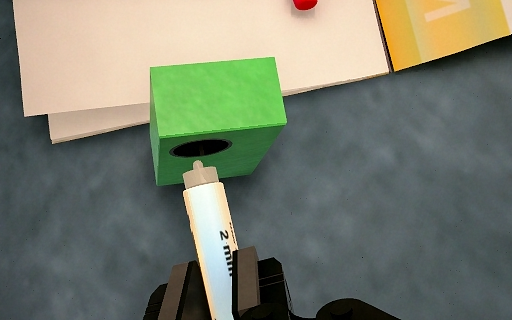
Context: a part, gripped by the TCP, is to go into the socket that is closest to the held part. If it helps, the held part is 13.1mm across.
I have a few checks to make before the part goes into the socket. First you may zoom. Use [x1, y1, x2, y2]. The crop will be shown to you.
[70, 90, 300, 320]
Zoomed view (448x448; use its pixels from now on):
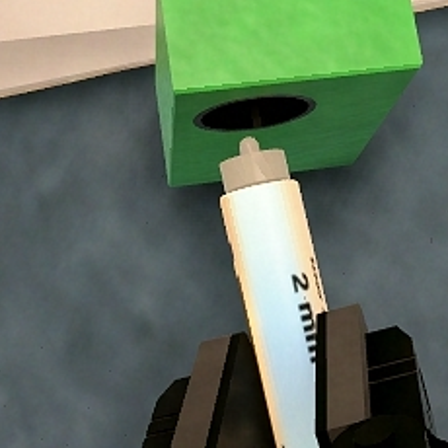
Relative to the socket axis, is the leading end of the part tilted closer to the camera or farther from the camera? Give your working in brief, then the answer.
If it were straight, the part would be seen about 76° from end-on
It's seen about 81° from end-on
Its tail end leans 81 - 76 = 5° farther from the camera, so its leading end points closer to the camera
Answer: closer
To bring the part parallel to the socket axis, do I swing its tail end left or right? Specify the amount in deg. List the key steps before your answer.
Leading end at (247, 137)
30 mm back along its center line: (287, 315)
If it were straight, that would be at (273, 316)
The difference has a component of 13.6 px right
At about 6.23 px/mm, that's 13.6 / 6.23 = 2.2 mm
Its tail end leans asin(2.2 / 30) = 4° that way, so its leading end points left
Answer: left, 4 degrees
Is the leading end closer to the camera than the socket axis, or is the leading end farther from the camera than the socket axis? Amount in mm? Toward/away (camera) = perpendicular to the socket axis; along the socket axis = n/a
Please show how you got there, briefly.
Leading end at (247, 137), socket at (255, 113)
Gap along the axis ≈ 3.7 mm
Pushed straight in, it lands at (243, 116)
Its miss has a component of 0.5 px farther from the camera
Scale that way ≈ 1.59 px/mm
Offset = 0.5 / 1.59 = 0.3 mm
Answer: farther, 0.3 mm
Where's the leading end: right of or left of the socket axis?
left
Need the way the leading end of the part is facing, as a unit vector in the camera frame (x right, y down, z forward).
[-0.23, -0.96, 0.14]
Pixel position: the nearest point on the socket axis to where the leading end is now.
(258, 135)
